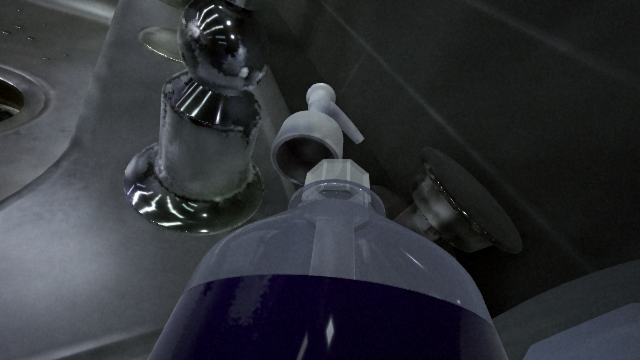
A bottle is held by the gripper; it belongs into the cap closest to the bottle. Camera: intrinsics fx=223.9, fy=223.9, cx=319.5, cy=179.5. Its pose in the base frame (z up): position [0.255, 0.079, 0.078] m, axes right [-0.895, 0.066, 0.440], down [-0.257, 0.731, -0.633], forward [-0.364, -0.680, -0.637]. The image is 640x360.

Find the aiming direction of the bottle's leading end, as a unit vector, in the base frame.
[-0.19, -0.98, 0.00]
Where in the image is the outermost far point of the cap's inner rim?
(303, 182)
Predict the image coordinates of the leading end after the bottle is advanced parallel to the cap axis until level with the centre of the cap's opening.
(339, 159)
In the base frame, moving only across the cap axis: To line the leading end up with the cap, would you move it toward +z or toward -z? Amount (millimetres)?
-z, 6.9 mm
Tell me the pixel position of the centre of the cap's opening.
(305, 162)
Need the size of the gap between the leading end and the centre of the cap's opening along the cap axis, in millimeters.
10.5 mm
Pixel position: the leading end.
(337, 182)
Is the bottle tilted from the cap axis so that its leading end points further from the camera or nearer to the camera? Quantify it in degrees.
Further, 3°
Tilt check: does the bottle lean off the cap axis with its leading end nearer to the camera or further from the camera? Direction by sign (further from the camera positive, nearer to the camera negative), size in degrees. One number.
3
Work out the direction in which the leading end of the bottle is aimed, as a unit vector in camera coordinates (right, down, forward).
[0.10, -0.67, 0.74]
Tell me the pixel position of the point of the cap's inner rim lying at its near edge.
(308, 137)
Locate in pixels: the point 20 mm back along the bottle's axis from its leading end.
(333, 243)
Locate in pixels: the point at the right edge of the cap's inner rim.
(335, 167)
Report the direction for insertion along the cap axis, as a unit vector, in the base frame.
[-0.18, -0.98, 0.05]
